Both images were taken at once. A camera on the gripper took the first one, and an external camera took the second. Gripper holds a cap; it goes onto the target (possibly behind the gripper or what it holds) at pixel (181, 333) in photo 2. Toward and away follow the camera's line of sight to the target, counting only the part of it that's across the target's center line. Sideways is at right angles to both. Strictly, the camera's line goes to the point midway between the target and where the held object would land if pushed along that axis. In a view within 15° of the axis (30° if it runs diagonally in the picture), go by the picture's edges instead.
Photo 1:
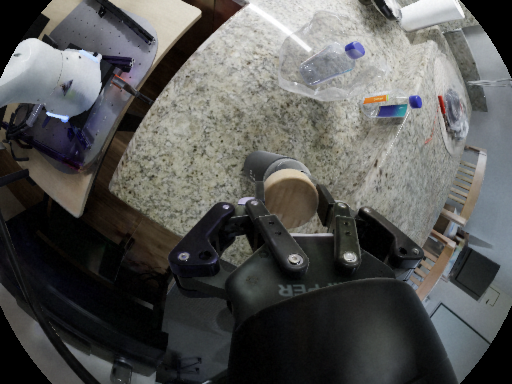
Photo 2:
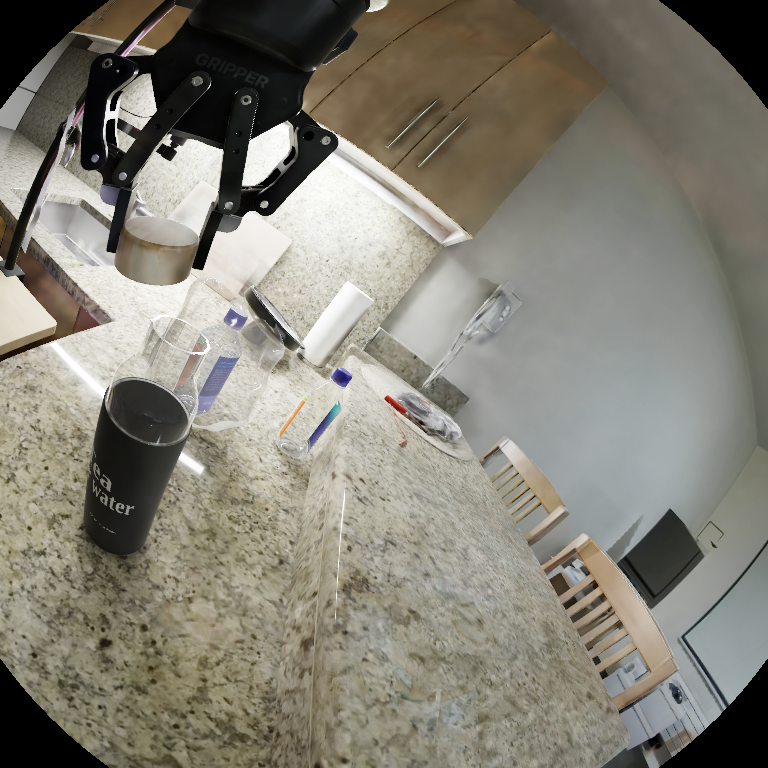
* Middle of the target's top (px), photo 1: x=306, y=193
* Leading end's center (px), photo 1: x=287, y=193
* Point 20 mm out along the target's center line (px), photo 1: x=314, y=198
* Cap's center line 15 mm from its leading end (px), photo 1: x=289, y=200
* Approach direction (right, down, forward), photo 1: [-0.22, -0.26, 0.94]
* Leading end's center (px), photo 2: x=152, y=265
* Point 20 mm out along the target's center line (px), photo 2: x=195, y=307
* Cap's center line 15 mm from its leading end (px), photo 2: x=158, y=242
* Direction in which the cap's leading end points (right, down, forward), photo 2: [-0.52, 0.72, 0.46]
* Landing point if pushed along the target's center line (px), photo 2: x=133, y=307
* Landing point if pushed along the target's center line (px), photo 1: x=277, y=186

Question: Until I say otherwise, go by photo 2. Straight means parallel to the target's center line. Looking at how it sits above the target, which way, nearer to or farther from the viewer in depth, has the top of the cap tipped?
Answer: Toward the viewer

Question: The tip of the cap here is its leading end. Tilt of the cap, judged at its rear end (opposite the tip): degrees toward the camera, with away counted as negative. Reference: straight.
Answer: 10°

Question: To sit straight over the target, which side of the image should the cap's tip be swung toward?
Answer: Left

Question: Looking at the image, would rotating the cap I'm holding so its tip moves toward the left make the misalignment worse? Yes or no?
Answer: No

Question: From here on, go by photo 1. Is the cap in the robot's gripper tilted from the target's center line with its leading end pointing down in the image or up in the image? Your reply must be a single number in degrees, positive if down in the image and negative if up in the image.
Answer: -7

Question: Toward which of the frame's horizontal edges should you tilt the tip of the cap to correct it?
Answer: Toward the bottom edge

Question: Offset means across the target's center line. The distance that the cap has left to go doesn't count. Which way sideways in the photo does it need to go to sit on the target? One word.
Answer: right

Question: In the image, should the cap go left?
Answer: No
